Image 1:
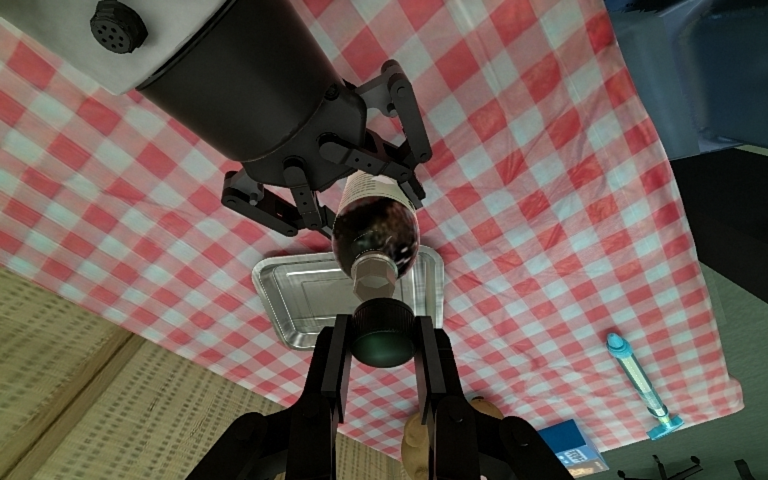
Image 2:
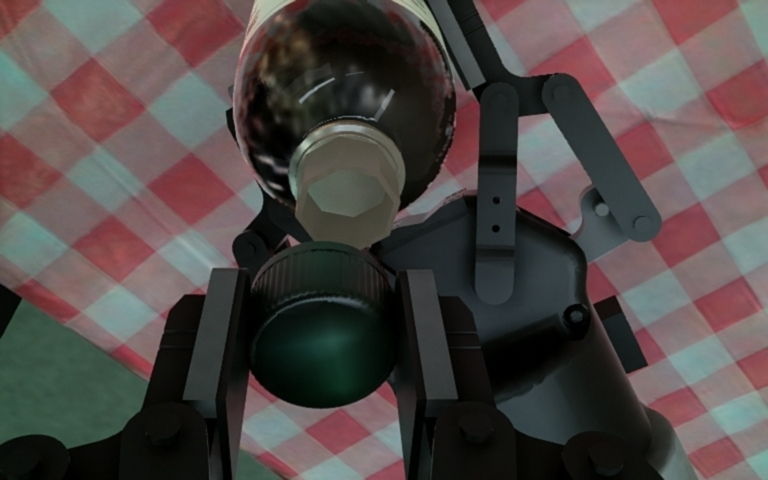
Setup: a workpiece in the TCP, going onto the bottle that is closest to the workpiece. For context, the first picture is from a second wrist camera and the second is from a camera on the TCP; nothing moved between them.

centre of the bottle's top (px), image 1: (374, 290)
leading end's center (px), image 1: (383, 318)
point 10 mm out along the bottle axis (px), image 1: (373, 302)
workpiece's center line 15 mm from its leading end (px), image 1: (383, 346)
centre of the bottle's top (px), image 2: (347, 209)
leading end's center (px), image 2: (322, 301)
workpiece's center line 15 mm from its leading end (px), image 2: (322, 347)
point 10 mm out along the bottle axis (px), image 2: (348, 233)
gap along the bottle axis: 26 mm
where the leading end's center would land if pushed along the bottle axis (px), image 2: (324, 230)
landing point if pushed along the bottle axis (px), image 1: (383, 282)

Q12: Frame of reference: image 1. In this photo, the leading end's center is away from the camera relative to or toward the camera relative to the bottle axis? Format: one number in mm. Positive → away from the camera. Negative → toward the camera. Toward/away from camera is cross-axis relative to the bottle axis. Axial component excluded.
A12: -6

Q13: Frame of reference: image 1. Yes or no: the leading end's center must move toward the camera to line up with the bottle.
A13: no

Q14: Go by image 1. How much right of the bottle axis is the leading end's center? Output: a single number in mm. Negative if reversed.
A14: 5

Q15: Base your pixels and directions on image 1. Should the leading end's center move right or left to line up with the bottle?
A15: left

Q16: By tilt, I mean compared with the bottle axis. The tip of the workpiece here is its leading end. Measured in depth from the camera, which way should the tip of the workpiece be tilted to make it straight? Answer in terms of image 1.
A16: Away from the camera

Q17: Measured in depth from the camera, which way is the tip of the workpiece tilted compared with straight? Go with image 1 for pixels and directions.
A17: Toward the camera

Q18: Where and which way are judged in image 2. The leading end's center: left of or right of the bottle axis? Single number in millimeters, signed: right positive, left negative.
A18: -5

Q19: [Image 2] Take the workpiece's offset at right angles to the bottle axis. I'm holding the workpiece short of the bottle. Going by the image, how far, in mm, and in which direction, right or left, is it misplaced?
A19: 5 mm, left

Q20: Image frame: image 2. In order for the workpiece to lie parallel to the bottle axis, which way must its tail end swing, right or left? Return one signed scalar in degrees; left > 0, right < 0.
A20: 0.7
